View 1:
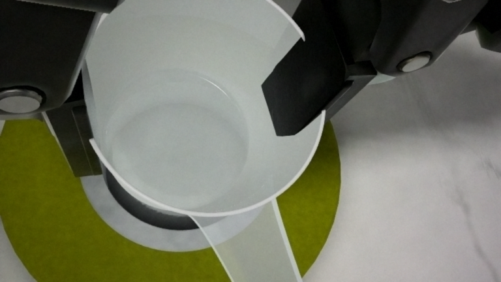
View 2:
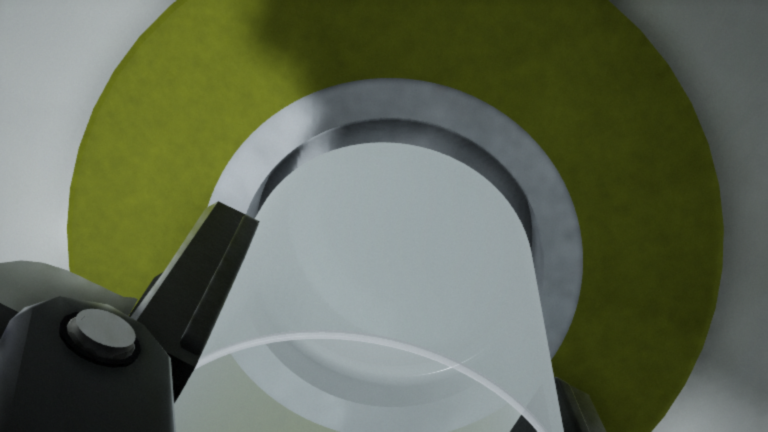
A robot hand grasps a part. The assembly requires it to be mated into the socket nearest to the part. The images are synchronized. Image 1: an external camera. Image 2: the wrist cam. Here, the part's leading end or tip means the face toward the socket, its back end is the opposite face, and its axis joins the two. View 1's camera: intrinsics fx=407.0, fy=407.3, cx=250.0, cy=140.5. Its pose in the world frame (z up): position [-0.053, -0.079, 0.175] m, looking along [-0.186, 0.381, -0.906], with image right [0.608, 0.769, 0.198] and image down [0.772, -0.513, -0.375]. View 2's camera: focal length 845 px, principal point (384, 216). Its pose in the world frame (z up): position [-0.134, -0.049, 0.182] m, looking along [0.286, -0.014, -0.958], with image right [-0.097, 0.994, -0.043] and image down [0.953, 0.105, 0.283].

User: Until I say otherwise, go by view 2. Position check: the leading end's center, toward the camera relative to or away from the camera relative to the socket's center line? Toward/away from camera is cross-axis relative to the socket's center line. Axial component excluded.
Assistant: Toward
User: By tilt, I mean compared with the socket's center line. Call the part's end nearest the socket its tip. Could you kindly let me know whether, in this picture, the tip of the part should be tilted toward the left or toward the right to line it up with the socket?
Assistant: The tip should be tilted toward the left.
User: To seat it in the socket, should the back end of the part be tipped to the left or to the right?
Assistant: right
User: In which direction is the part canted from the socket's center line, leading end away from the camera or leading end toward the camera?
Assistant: Toward
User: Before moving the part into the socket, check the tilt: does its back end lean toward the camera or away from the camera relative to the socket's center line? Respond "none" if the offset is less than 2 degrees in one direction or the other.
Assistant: Away
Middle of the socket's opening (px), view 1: (182, 150)
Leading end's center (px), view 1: (179, 138)
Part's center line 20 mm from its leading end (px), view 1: (189, 123)
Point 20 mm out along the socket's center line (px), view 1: (186, 124)
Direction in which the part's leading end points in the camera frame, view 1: [-0.29, 0.18, 0.94]
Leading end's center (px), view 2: (389, 269)
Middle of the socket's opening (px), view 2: (389, 270)
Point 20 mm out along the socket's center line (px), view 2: (384, 320)
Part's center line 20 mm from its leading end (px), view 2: (375, 349)
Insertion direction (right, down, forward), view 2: [0.04, -0.28, 0.96]
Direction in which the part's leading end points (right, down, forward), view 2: [0.10, -0.47, 0.87]
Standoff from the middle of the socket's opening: 5.9 mm
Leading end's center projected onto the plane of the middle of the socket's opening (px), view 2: (390, 256)
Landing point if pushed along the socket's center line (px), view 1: (178, 145)
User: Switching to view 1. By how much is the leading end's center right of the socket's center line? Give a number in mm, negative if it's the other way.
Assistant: -1.5
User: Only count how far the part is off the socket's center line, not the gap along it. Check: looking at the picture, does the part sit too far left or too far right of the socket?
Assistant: Too far left
